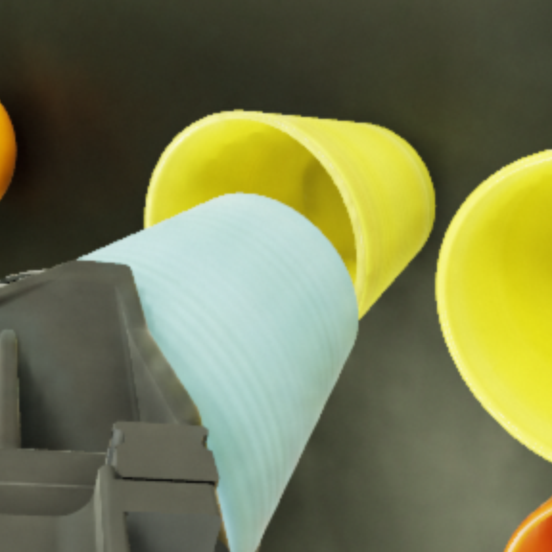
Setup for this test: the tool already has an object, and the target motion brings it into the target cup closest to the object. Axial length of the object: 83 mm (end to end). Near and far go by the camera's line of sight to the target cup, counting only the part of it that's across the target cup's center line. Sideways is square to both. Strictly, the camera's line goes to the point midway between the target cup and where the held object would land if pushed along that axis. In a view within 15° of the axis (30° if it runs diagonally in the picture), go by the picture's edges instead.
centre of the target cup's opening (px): [244, 241]
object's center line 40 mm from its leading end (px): [184, 365]
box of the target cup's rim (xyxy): [150, 119, 356, 364]
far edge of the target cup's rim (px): [160, 278]
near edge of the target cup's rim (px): [343, 197]
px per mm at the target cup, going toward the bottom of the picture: 3.4
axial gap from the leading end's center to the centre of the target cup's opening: 13.9 mm
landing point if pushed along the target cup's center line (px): [293, 272]
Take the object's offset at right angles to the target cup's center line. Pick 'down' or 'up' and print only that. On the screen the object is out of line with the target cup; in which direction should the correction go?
up
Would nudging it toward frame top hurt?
No
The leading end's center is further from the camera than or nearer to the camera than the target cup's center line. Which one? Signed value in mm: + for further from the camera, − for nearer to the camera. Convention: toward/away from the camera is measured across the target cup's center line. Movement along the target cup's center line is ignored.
-11.9
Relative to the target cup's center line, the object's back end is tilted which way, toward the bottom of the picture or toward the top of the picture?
down
